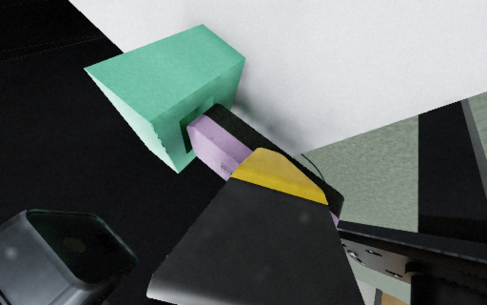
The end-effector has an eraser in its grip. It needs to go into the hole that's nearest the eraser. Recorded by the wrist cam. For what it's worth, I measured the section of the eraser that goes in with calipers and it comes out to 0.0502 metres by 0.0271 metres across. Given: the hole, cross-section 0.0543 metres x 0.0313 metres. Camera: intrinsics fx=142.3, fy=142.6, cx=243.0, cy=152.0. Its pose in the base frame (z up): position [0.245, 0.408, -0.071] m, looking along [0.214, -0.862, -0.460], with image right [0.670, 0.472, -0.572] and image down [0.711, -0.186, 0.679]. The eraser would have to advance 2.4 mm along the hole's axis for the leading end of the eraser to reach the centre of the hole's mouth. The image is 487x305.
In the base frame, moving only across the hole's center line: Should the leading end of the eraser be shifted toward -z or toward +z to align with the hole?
+z
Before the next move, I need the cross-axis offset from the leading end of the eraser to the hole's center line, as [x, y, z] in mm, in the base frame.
[0.2, -0.6, 1.5]
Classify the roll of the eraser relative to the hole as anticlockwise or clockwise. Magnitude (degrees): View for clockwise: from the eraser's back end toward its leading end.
1° anticlockwise
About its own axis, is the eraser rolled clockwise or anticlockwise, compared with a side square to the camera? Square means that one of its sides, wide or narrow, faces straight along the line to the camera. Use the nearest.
clockwise
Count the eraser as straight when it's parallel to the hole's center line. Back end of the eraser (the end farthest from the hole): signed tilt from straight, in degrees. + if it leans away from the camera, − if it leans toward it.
-6°
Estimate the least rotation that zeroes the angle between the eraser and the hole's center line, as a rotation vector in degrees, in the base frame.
[-1, 2, -6]
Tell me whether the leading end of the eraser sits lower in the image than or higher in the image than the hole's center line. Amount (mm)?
1.6 mm higher
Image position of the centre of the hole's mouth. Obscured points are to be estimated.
(198, 129)
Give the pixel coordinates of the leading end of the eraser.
(201, 129)
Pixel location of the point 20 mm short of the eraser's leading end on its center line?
(220, 144)
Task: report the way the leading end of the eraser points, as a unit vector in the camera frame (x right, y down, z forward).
[-0.78, -0.61, 0.14]
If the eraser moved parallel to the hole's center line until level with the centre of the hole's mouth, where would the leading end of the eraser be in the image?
(199, 127)
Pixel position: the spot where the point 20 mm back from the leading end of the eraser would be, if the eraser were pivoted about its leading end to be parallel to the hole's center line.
(220, 144)
